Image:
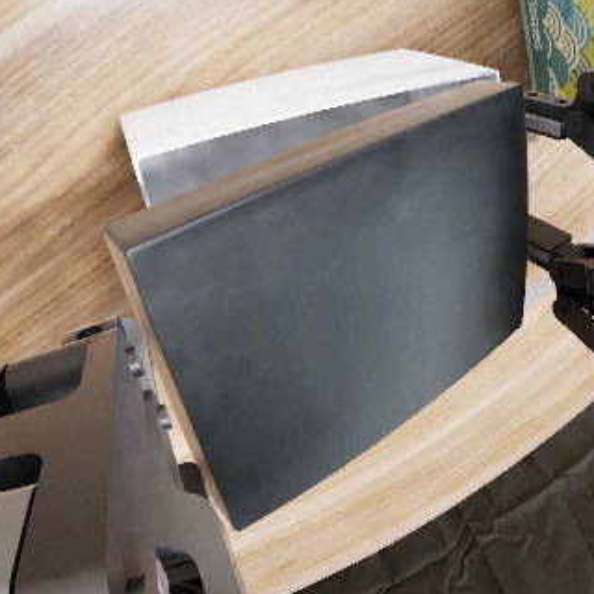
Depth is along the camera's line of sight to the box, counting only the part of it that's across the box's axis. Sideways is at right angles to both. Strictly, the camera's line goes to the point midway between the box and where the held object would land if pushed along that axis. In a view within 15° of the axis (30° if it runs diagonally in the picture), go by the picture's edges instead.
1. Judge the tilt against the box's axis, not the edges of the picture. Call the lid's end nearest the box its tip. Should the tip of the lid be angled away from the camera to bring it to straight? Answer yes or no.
yes
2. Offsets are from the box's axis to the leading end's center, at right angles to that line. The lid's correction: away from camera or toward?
Away from the camera.
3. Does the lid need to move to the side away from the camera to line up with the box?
Yes
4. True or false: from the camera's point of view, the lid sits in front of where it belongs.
True
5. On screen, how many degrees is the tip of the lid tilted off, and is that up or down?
16°, down
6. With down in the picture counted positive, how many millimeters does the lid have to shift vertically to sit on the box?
-11.8 mm
